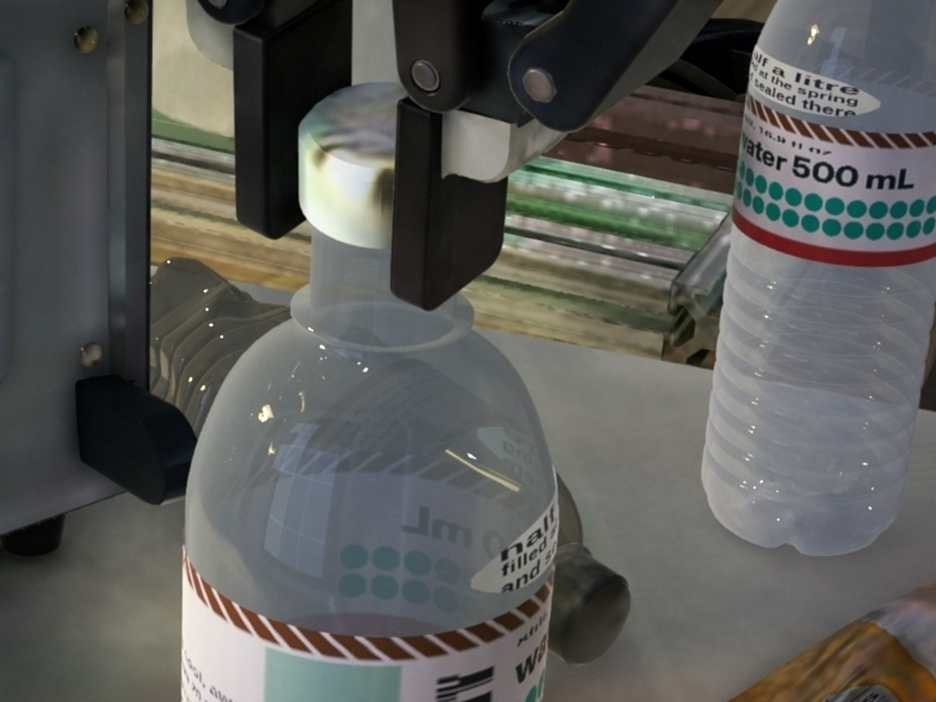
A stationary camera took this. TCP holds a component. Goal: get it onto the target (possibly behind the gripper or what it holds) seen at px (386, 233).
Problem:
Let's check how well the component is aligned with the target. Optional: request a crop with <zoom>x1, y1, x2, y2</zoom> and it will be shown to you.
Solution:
<zoom>250, 60, 540, 350</zoom>
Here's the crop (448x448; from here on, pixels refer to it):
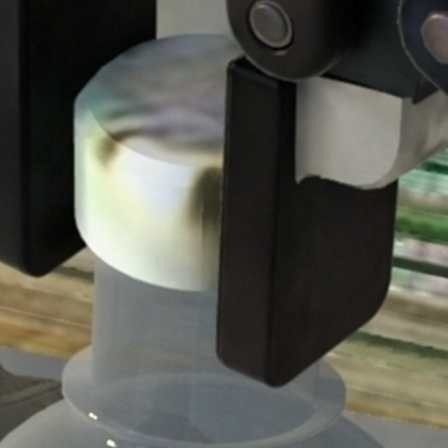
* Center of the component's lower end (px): (207, 212)
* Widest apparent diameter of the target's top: 231 px
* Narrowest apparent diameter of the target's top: 85 px
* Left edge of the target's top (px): (93, 261)
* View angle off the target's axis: 68°
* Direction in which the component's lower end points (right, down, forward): [-0.04, 0.77, 0.64]
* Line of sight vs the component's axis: 54°
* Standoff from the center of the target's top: 6.0 mm
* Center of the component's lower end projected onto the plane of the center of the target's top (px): (204, 266)
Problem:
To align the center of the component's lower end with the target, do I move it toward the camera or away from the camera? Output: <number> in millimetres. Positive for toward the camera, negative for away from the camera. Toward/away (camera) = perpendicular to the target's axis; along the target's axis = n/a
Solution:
0.2
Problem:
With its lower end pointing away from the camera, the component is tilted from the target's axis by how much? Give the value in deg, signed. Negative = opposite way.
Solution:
15
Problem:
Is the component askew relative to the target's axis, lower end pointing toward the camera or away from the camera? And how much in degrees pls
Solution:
Away, 15°
